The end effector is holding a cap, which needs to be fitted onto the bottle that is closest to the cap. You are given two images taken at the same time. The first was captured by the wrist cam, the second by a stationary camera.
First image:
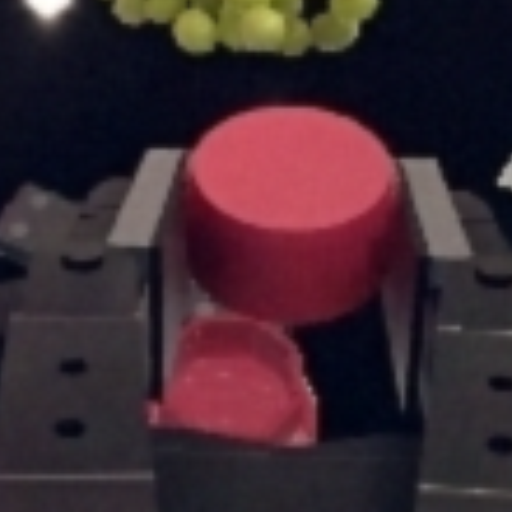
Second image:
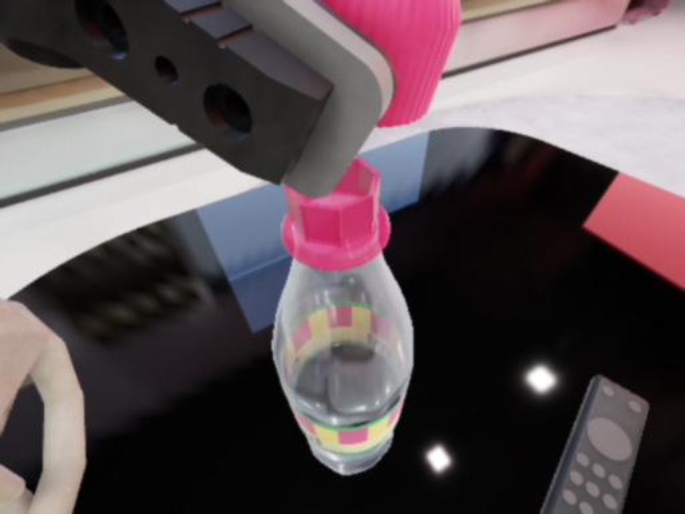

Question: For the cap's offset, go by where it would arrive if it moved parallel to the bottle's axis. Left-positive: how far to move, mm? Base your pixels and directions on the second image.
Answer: 4.2 mm
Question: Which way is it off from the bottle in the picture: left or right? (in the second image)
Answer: Right
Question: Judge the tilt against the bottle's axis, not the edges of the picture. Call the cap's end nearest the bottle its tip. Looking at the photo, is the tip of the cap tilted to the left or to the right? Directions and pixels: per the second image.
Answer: To the left.
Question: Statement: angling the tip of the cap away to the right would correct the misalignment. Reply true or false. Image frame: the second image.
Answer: true
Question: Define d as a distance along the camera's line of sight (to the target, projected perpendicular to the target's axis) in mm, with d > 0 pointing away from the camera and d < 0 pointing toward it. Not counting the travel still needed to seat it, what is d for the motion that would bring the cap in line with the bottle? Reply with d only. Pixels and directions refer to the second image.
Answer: 9.3
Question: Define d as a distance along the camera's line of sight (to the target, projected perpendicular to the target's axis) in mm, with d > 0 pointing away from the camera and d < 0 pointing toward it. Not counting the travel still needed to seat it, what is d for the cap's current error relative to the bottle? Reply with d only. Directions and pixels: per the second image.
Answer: -9.3
